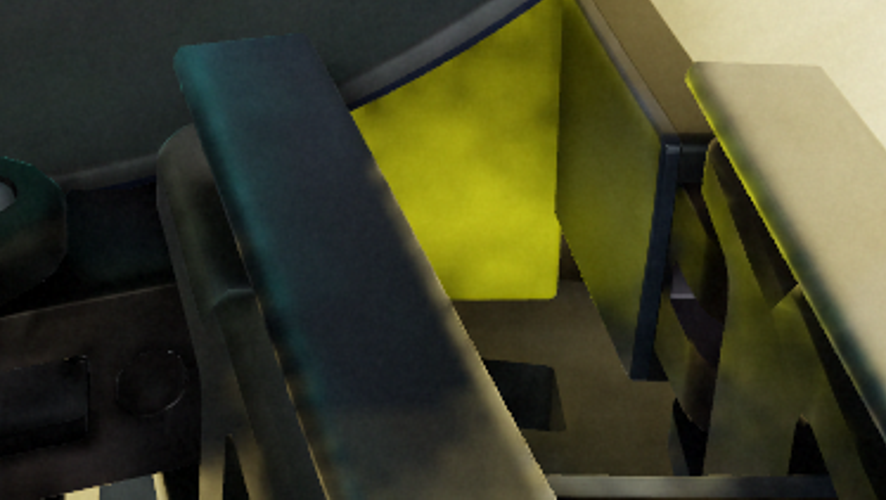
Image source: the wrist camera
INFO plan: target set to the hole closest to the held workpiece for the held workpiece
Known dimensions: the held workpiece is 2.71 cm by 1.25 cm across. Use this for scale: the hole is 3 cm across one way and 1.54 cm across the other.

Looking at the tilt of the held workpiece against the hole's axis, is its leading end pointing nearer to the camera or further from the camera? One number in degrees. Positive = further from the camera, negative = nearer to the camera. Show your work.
If it were straight, the held workpiece would be seen about 72° from end-on
It's seen about 70° from end-on
Its rear end leans 72 - 70 = 2° nearer to the camera, so its leading end points further from the camera
Answer: 2

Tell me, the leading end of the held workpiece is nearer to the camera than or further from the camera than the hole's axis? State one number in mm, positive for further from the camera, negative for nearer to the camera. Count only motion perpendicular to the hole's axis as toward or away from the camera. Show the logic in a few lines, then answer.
Leading end at (397, 278), hole at (392, 380)
Gap along the axis ≈ 7.4 mm
Pushed straight in, it lands at (392, 355)
Its miss has a component of 24.3 px further from the camera
Scale that way ≈ 4.06 px/mm
Offset = 24.3 / 4.06 = 6.0 mm
Answer: 6.0

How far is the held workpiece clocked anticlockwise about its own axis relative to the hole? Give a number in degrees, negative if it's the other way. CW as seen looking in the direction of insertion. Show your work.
Across its leading end, its midline runs from (256, 279) to (534, 277)
Matched to the hole, that would run from (254, 264) to (543, 293)
So it's rolled about 17° anticlockwise
Answer: 17

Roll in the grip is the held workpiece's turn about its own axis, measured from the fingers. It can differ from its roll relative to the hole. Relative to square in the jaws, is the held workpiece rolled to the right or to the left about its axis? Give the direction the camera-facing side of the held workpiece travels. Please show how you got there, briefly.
Across its leading end, its midline runs from (256, 279) to (534, 277)
Square in the fingers, that would run from (253, 273) to (540, 284)
So it's rolled about 7° to the right
Answer: Right
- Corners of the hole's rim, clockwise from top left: (237, 332), (554, 366), (567, 433), (219, 395)
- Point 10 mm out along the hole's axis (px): (399, 272)
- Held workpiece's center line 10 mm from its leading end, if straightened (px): (404, 174)
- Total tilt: 1°
